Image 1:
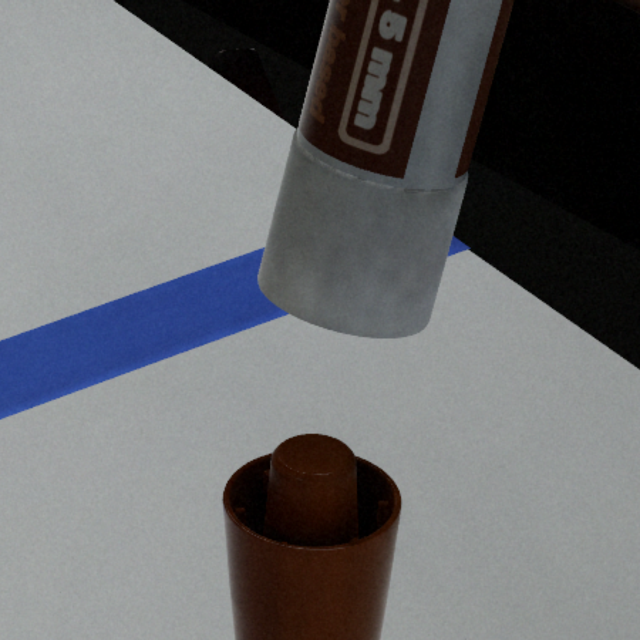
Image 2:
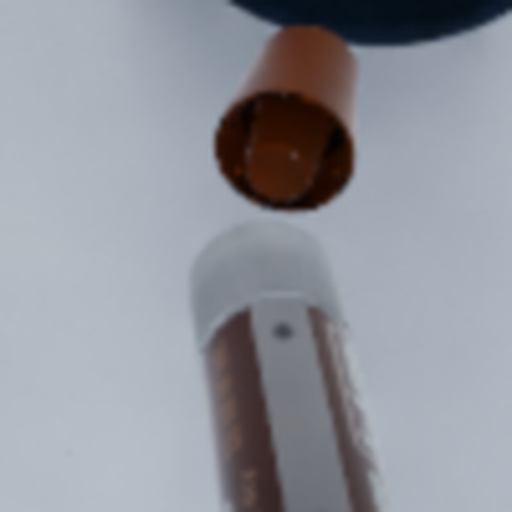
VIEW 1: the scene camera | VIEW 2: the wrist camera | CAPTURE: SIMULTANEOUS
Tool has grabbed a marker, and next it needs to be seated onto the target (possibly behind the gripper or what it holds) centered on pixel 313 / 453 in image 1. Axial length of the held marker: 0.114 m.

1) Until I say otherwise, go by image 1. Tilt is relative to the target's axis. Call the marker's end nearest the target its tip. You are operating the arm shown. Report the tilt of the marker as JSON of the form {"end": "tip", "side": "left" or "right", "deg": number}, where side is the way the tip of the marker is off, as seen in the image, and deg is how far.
{"end": "tip", "side": "left", "deg": 11.8}
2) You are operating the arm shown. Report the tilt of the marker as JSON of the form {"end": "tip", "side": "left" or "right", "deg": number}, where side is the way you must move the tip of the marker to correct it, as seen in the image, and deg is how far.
{"end": "tip", "side": "right", "deg": 11.8}
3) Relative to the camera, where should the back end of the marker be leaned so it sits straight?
Toward the camera
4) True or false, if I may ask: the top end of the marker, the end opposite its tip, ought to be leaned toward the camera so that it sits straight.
True
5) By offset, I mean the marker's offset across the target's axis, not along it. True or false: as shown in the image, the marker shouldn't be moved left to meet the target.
False
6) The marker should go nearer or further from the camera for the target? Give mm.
Further, 1.9 mm.
